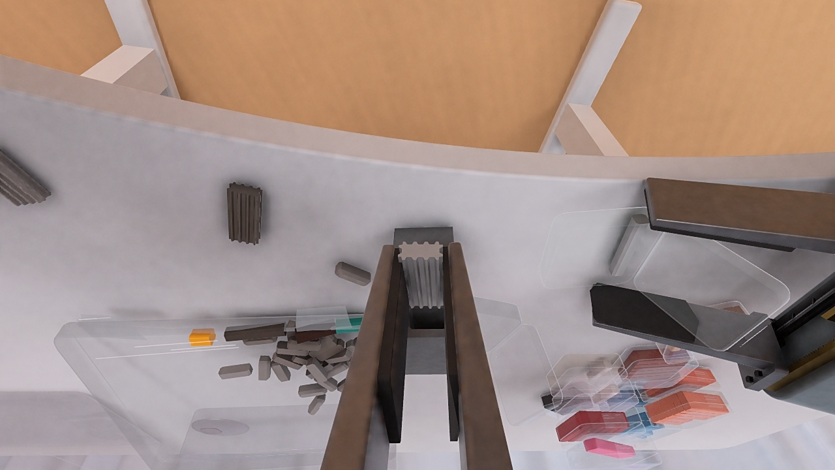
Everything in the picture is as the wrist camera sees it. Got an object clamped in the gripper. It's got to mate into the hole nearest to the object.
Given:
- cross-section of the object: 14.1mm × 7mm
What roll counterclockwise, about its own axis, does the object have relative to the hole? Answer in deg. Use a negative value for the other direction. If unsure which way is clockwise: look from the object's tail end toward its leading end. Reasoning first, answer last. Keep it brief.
Across its leading end, its midline runs from [408, 300] to [443, 300]
Matched to the hole, that would run from [408, 300] to [443, 299]
So it's rolled about 2° clockwise
Answer: -2

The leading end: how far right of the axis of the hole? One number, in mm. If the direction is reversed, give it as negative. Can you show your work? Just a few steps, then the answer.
Leading end at [425, 300], hole at [428, 318]
Gap along the axis ≈ 14.2 mm
Pushed straight in, it lands at [426, 318]
Its miss has a component of 1.3 px left
Scale that way ≈ 2.34 px/mm
Offset = 1.3 / 2.34 = 0.6 mm
Answer: -0.6

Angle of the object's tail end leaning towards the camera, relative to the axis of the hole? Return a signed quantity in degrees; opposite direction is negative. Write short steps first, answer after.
If it were straight, the object would be seen about 33° from end-on
It's seen about 26° from end-on
Its tail end leans 33 - 26 = 7° closer to the camera, so its leading end points farther from the camera
Answer: 7

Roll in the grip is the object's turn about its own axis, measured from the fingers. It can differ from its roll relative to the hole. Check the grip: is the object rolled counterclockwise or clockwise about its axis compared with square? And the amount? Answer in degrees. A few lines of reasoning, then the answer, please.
Across its leading end, its midline runs from [408, 300] to [443, 300]
Square in the fingers, that would run from [408, 300] to [443, 299]
So it's rolled about 2° clockwise
Answer: Clockwise, 2°

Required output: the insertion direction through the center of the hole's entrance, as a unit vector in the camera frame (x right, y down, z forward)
[0.05, 0.68, 0.73]
